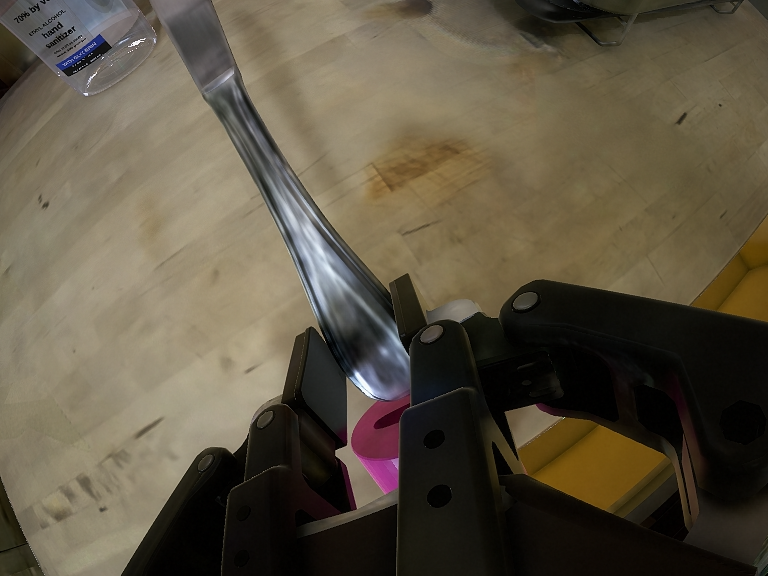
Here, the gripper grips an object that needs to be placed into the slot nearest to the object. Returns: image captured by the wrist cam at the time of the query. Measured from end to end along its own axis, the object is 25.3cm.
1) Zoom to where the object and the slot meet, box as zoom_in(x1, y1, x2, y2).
zoom_in(200, 146, 630, 576)
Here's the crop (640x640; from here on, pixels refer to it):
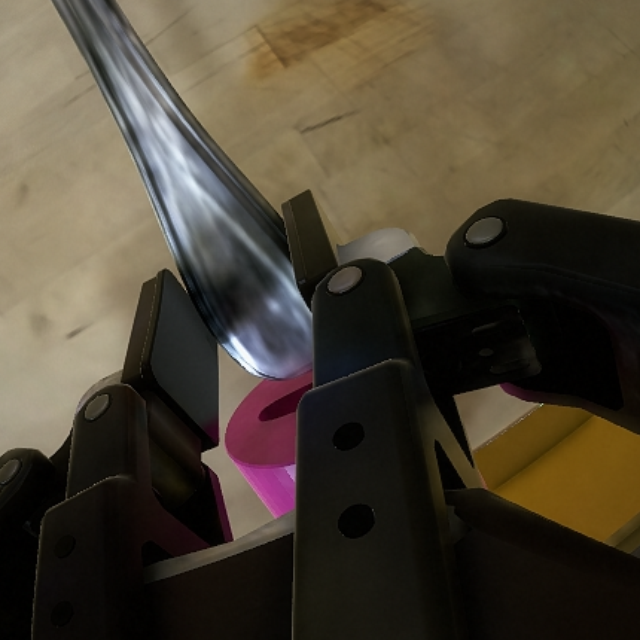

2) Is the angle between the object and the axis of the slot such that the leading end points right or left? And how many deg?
1° right

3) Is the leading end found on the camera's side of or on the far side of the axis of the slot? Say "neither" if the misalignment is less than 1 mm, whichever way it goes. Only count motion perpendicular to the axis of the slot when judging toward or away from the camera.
Camera's side

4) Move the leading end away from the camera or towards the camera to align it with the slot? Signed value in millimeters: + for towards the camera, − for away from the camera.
-6.1
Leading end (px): [308, 372]
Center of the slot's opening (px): [316, 390]
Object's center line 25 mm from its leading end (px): [251, 281]
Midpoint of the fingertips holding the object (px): [247, 271]
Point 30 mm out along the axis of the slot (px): [255, 288]
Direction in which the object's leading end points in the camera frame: [0.50, 0.85, 0.15]
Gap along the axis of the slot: 8.2 mm
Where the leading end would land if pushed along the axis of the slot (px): [324, 399]
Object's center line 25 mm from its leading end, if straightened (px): [253, 280]
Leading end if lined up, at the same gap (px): [300, 364]
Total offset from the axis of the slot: 6.1 mm
